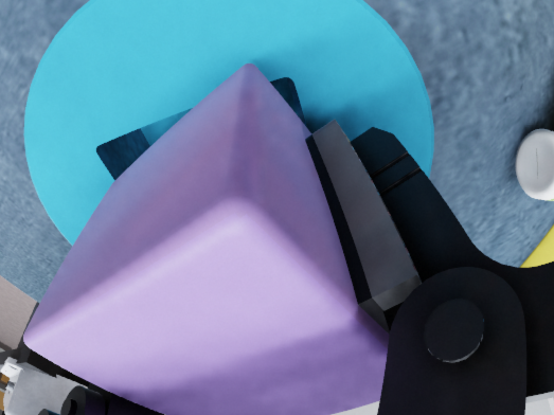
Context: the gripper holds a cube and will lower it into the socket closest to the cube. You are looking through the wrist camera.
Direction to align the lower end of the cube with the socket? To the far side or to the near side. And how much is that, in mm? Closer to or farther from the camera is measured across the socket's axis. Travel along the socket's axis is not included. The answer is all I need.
far side, 4.7 mm

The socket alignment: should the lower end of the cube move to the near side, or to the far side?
far side

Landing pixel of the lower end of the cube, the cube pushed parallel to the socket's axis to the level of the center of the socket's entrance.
(241, 186)

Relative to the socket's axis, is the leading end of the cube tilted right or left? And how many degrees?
right, 2 degrees

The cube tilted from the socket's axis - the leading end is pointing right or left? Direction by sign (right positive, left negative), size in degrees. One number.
+2

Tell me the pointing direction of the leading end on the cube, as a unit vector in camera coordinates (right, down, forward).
[0.09, -0.56, 0.82]

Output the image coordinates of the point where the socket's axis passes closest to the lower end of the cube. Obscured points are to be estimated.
(223, 209)

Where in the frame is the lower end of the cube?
(241, 197)

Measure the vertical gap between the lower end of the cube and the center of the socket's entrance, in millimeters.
4.4 mm

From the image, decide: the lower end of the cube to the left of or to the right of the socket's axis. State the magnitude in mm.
right, 4.6 mm

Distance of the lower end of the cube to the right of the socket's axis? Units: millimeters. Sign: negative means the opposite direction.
+4.6

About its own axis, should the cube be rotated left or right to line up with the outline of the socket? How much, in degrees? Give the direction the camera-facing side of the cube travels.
right, 21 degrees

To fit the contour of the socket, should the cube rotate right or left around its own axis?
right

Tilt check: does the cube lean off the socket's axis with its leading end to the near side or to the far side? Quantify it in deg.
far side, 3 degrees

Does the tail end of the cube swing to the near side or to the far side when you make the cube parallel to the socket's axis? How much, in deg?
far side, 3 degrees

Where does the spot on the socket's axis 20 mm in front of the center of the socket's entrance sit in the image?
(220, 252)

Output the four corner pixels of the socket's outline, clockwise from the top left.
(93, 147), (291, 74), (333, 241), (183, 274)
